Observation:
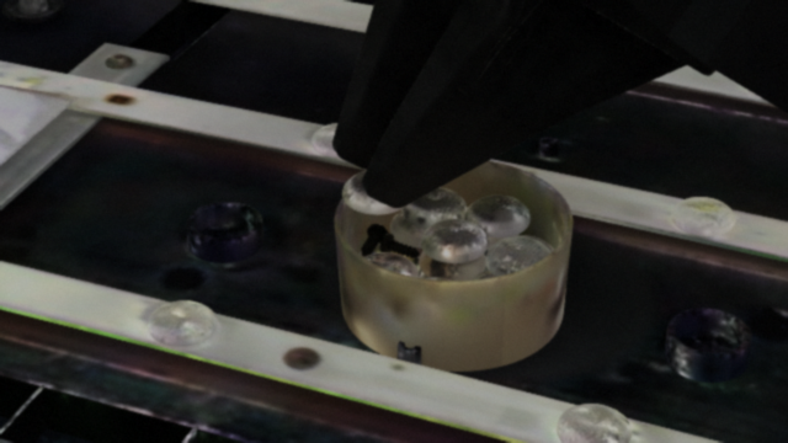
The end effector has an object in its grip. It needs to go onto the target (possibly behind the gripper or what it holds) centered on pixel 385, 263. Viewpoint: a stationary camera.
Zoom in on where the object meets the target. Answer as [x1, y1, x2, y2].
[300, 170, 440, 310]
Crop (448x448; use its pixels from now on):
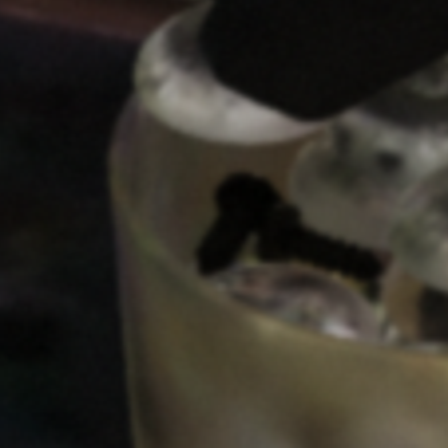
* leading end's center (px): [247, 85]
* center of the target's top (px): [275, 299]
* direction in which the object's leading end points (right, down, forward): [0.00, 0.84, 0.54]
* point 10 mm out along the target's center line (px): [276, 181]
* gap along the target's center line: 17.9 mm
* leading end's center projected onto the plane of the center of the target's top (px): [245, 297]
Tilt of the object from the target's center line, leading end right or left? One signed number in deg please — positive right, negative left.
0
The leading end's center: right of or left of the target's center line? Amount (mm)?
left, 2.1 mm
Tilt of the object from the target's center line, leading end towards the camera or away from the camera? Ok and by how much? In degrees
away, 1°
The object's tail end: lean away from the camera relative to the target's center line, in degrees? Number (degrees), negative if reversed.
-1
